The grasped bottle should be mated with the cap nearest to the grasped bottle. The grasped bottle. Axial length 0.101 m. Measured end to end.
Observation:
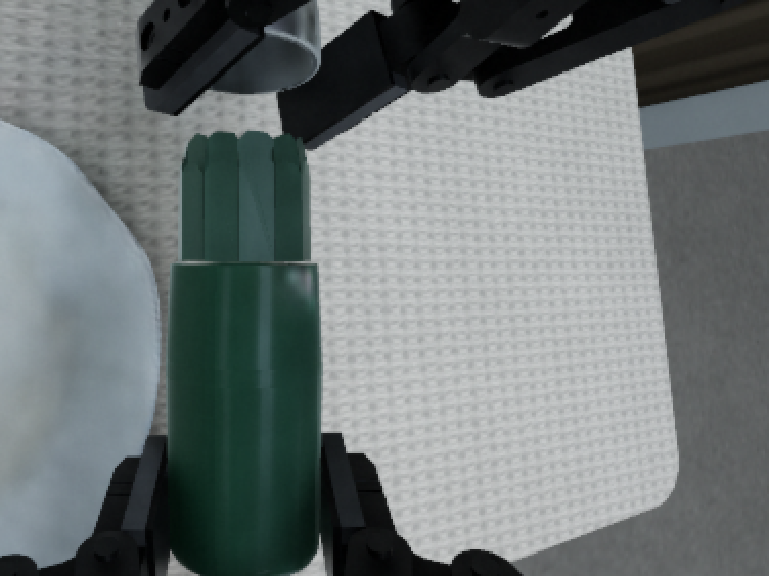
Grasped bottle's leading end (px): [244, 139]
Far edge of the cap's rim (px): [245, 92]
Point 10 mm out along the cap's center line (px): [245, 101]
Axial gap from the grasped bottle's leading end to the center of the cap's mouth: 19.4 mm
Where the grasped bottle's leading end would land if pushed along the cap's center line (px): [244, 69]
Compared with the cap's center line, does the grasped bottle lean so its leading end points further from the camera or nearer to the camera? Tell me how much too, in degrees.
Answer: Nearer, 10°
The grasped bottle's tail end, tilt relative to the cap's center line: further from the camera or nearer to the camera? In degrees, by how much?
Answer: Further, 10°
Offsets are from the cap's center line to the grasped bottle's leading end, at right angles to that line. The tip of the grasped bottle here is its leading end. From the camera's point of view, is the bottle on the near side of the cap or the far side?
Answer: The far side.
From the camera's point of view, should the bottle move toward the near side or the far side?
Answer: Toward the near side.
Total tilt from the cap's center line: 10°
